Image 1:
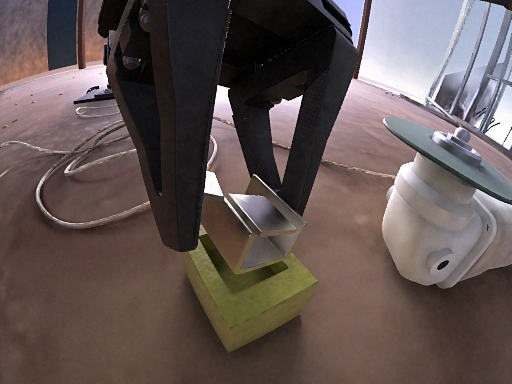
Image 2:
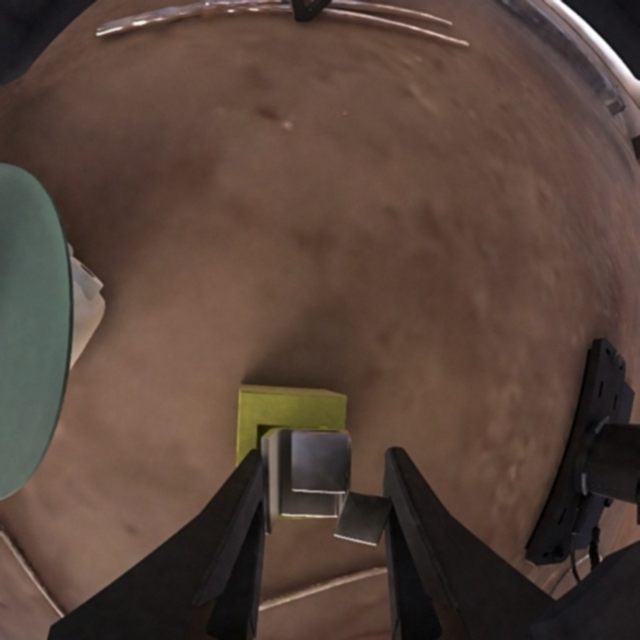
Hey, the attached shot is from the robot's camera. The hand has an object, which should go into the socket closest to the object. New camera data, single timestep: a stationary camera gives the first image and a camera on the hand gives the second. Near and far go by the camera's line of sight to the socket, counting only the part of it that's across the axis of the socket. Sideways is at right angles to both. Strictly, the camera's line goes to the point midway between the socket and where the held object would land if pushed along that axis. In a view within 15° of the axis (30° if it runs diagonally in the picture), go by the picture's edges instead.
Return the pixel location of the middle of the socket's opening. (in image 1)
(241, 252)
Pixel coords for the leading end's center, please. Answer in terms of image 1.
(237, 236)
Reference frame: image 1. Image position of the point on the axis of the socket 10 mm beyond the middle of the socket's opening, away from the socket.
(243, 236)
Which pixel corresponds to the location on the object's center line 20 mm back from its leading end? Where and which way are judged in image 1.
(256, 192)
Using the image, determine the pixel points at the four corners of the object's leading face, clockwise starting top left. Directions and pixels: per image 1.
(191, 212), (241, 208), (285, 260), (232, 276)
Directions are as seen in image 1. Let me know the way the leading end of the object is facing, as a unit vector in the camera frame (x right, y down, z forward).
[-0.35, 0.83, 0.43]
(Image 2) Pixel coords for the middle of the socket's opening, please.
(290, 466)
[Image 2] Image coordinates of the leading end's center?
(309, 473)
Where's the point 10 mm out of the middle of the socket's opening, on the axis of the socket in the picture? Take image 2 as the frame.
(295, 475)
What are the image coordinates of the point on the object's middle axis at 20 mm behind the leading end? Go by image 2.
(305, 493)
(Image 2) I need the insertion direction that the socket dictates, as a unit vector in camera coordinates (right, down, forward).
[-0.25, 0.12, 0.96]
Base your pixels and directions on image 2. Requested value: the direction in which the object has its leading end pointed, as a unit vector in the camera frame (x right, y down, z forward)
[0.02, 0.17, 0.98]
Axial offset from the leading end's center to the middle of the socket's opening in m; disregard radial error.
0.0137 m
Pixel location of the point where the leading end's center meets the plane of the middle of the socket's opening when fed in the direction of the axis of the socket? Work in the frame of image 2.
(301, 461)
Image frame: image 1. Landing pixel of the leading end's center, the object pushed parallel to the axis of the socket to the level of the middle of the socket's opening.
(235, 259)
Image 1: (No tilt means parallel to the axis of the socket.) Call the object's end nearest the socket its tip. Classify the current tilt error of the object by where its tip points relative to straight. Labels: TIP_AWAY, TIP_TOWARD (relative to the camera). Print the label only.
TIP_TOWARD
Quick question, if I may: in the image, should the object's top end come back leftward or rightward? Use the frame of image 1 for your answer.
It should come back 14° leftward.
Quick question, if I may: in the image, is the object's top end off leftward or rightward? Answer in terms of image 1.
It is off 14° rightward.
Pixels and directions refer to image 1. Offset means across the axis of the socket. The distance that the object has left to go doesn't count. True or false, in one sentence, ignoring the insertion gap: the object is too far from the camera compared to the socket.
False, it is not too far from the camera.
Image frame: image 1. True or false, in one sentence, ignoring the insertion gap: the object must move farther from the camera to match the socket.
True, it must move farther from the camera.
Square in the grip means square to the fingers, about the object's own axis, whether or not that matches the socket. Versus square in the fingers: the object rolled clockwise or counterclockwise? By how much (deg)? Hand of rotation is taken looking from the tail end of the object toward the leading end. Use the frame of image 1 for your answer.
0°
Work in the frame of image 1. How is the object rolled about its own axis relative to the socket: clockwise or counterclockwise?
counterclockwise
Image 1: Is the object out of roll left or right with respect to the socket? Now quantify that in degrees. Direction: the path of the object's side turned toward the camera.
right, 3°
